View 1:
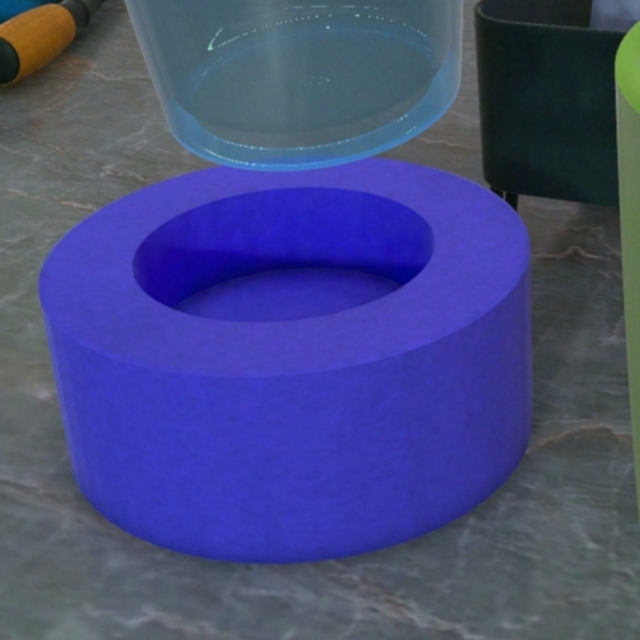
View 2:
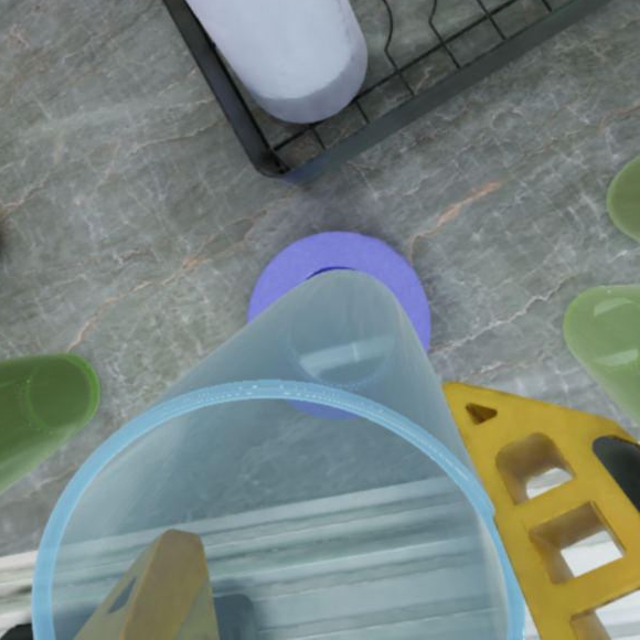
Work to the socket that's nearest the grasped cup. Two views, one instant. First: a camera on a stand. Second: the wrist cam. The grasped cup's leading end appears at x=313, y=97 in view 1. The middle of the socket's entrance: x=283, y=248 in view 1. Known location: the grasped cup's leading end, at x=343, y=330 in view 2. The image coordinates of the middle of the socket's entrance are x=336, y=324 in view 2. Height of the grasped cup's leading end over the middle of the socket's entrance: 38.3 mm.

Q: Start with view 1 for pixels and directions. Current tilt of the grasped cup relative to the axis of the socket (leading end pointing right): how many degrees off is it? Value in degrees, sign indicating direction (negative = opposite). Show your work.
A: Leading end at x=313, y=97
10 mm back along its center line: x=307, y=55
If it were straight, that would be at x=309, y=53
The difference has a component of 3.2 px left
At about 4.69 px/mm, that's 3.2 / 4.69 = 0.7 mm
Its back end leans asin(0.7 / 10) = 4° that way, so its leading end points right
So: 4
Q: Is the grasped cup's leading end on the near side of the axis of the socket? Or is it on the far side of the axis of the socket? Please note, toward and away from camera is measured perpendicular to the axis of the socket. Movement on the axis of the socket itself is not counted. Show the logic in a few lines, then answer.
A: View 1: leading end at x=313, y=97, socket at x=283, y=248
View 2: leading end at x=343, y=330, socket at x=336, y=324
Let g be the gap along the axis, d the offset away from view 1's camera, and s the offset to the right in view 1
s ≈ 9.8 mm
In view 1 it looks 31.9 mm out along the axis: 0.9 g + 0.43 d - 0.01 s = 31.9
In view 2 it looks 4.5 mm across the axis (right is positive): -0.99 d - 0.13 s = 4.5
Solving: g = 38.3 mm, d = -5.8 mm
So: near side
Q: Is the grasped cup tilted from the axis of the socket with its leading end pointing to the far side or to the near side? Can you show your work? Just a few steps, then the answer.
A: Leading end at x=313, y=97
10 mm back along its center line: x=307, y=55
If it were straight, that would be at x=309, y=53
The difference has a component of 1.9 px to the near side
At about 1.52 px/mm, that's 1.9 / 1.52 = 1.2 mm
Its back end leans asin(1.2 / 10) = 7° that way, so its leading end points to the far side
So: far side
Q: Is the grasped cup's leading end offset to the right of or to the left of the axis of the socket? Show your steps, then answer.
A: Leading end at x=313, y=97, socket at x=283, y=248
Gap along the axis ≈ 38.3 mm
Pushed straight in, it lands at x=326, y=256
Its miss has a component of 42.8 px right
Scale that way ≈ 4.34 px/mm
Offset = 42.8 / 4.34 = 9.9 mm
So: right
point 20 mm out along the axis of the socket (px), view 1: x=275, y=169
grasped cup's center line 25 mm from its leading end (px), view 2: x=339, y=349
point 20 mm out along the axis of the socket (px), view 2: x=330, y=332
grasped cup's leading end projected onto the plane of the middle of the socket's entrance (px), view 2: x=353, y=315
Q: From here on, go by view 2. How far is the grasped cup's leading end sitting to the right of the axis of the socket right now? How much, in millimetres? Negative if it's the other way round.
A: 10.1
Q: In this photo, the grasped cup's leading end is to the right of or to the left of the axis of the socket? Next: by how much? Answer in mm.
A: 10.1 mm right
